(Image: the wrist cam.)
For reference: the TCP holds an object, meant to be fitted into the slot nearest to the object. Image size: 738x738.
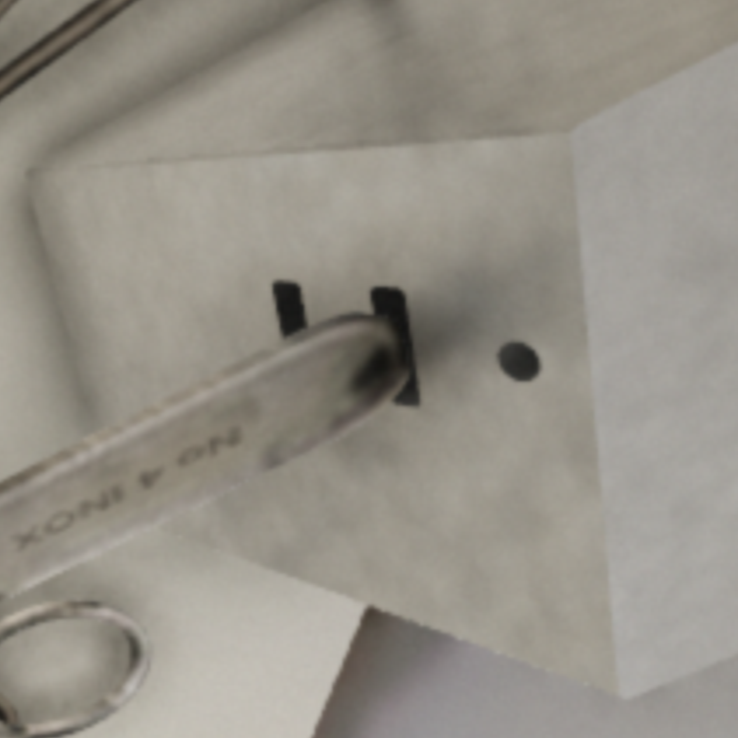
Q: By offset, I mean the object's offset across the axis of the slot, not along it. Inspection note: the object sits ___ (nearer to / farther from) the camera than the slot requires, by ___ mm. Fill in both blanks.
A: Nearer to, 2 mm
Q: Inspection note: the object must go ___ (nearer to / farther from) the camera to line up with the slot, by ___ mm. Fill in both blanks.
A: Farther from, 2 mm
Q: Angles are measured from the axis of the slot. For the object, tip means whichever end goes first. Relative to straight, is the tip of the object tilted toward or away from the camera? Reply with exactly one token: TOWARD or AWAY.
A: TOWARD
